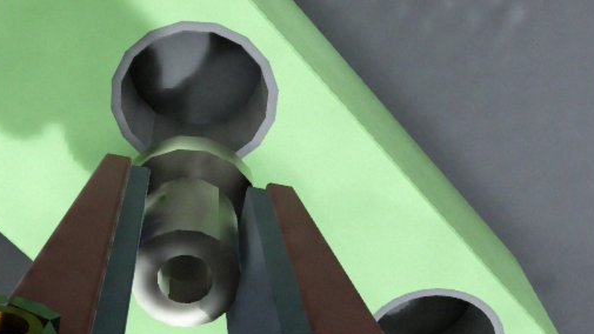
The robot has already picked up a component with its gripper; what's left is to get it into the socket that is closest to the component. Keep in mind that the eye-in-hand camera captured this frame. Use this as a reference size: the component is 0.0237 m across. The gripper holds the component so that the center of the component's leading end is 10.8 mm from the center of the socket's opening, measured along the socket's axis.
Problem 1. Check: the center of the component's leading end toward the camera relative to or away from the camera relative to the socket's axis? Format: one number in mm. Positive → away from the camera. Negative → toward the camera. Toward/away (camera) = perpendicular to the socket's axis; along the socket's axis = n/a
+14

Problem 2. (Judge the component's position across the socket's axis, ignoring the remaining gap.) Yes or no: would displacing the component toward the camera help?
Yes

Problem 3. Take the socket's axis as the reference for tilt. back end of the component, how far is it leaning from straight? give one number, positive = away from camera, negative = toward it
-7.2°

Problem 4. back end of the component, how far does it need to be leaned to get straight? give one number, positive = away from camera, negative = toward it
+7.2°
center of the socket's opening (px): (194, 99)
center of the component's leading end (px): (188, 200)
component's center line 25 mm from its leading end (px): (184, 272)
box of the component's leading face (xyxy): [120, 135, 258, 261]
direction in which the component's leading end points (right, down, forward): [0.05, -0.31, 0.95]
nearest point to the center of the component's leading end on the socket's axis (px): (192, 127)
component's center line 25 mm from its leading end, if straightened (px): (185, 290)
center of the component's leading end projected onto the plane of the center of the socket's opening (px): (190, 169)
